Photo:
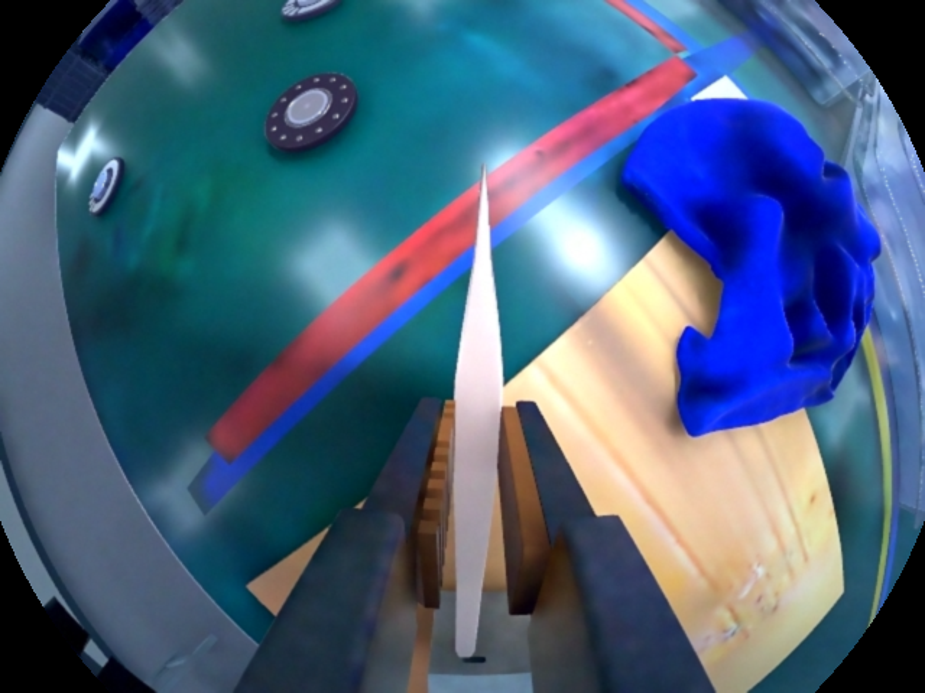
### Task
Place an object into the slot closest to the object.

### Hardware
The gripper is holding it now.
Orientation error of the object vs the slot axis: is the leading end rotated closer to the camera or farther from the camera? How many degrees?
Closer, 1°
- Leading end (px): (464, 655)
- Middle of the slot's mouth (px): (474, 659)
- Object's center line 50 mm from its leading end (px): (473, 517)
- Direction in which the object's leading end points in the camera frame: [-0.04, 1.00, -0.02]
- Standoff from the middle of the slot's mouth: 1.8 mm
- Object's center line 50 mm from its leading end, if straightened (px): (473, 519)
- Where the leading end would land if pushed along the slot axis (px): (464, 658)
